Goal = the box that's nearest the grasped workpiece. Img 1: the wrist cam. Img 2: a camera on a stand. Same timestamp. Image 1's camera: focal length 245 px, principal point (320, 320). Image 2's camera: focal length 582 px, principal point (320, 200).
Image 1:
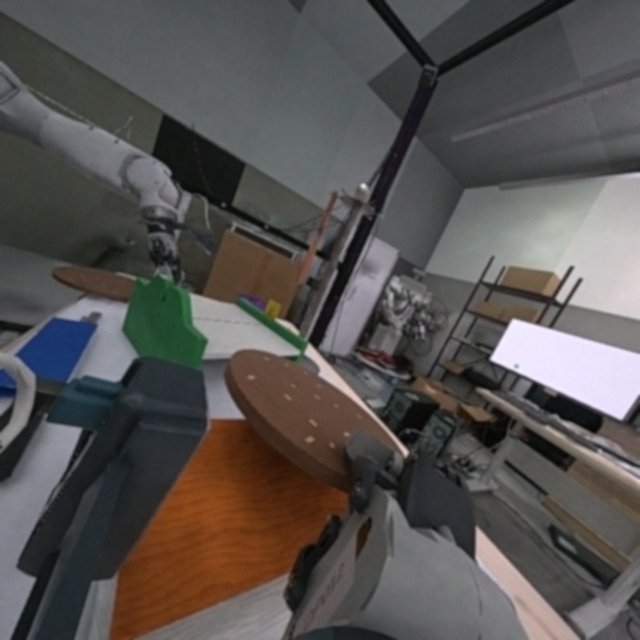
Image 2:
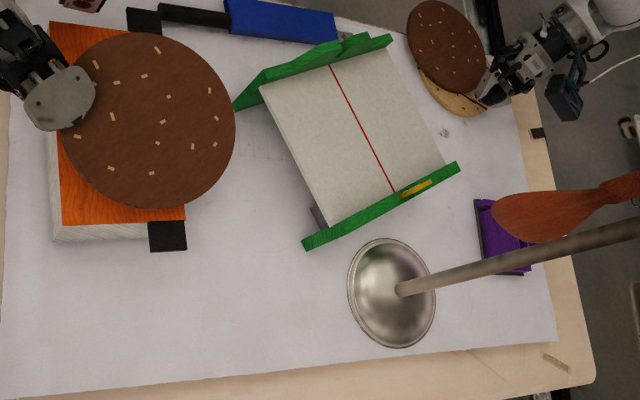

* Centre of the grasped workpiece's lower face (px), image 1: (315, 411)
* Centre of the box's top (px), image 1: (295, 468)
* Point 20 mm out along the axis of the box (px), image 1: (304, 447)
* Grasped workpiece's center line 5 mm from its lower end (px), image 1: (318, 406)
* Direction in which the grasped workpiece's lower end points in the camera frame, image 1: [-0.53, 0.85, 0.02]
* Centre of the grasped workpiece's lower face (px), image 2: (151, 122)
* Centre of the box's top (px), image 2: (118, 121)
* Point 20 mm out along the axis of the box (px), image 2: (123, 113)
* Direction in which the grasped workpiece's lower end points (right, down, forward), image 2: [-0.56, 0.09, 0.83]
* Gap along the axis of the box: 0.0372 m
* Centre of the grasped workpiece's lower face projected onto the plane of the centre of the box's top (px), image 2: (141, 136)
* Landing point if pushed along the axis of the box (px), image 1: (299, 446)

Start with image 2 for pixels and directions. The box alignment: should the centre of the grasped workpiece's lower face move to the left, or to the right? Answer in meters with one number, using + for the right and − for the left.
-0.0241

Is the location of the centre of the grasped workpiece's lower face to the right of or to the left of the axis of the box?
Right

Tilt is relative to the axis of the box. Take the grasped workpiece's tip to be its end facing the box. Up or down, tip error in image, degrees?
Up 11°

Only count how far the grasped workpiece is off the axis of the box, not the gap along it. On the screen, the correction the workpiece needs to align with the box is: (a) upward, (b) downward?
(a) upward
